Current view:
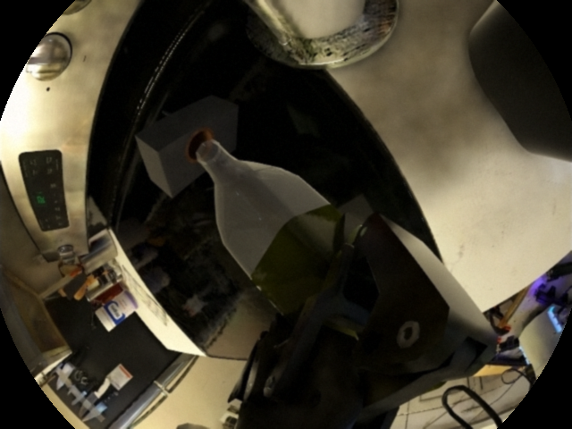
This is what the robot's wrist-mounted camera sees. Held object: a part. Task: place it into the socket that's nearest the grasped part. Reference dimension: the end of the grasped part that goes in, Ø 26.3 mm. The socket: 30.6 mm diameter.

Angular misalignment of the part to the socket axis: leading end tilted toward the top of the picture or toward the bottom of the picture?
Up
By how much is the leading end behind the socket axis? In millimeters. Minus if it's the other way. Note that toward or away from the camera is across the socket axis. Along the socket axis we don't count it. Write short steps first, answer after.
Leading end at [207, 151], socket at [200, 145]
Gap along the axis ≈ 14.7 mm
Pushed straight in, it lands at [197, 145]
Its miss has a component of 2.3 px toward the viewer
Scale that way ≈ 0.64 px/mm
Offset = 2.3 / 0.64 = 3.6 mm
=> -3.6
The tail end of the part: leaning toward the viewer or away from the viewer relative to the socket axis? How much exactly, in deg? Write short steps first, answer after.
If it were straight, the part would be seen about 53° from end-on
It's seen about 42° from end-on
Its tail end leans 53 - 42 = 11° toward the viewer, so its leading end points away from the viewer
=> Toward, 11°
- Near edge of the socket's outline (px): [191, 140]
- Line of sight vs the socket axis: 51°
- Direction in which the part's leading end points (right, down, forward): [-0.67, -0.66, 0.34]
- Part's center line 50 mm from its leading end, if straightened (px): [250, 176]
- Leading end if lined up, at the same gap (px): [210, 151]
